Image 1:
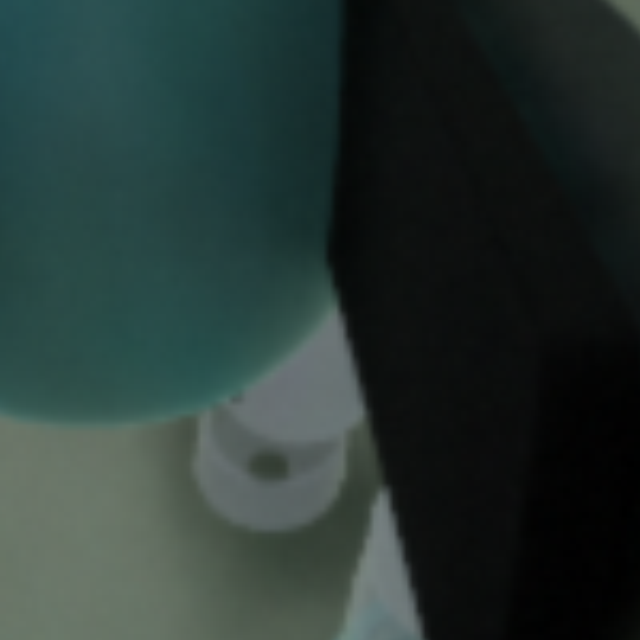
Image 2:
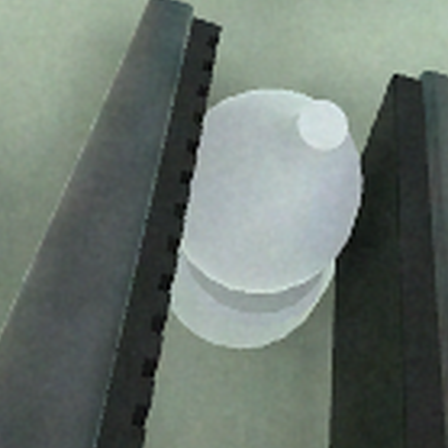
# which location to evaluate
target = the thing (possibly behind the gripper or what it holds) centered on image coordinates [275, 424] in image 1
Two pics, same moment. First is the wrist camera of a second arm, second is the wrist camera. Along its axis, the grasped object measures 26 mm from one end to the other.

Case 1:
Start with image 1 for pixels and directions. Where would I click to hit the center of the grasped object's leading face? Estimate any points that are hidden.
[298, 380]
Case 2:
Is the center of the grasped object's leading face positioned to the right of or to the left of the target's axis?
Right
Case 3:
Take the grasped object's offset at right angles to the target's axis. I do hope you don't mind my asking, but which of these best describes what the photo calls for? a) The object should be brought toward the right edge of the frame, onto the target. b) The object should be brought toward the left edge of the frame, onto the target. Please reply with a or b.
b
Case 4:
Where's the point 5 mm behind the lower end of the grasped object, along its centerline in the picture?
[299, 357]
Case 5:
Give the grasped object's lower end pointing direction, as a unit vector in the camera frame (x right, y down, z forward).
[0.07, 0.73, 0.68]
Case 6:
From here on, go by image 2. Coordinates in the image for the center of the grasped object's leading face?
[255, 198]
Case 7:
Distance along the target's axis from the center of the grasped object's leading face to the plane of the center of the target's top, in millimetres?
10.5 mm
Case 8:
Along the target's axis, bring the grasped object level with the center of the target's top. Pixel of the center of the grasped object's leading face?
[239, 225]
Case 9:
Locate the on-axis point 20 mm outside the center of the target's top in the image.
[291, 180]
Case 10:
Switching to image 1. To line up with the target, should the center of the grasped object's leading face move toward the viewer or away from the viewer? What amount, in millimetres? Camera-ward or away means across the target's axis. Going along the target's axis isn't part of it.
0.0 mm
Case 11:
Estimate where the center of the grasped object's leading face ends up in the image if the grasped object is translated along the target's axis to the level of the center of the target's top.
[291, 426]
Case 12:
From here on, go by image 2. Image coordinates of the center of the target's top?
[255, 235]
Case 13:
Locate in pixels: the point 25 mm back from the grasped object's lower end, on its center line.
[320, 128]
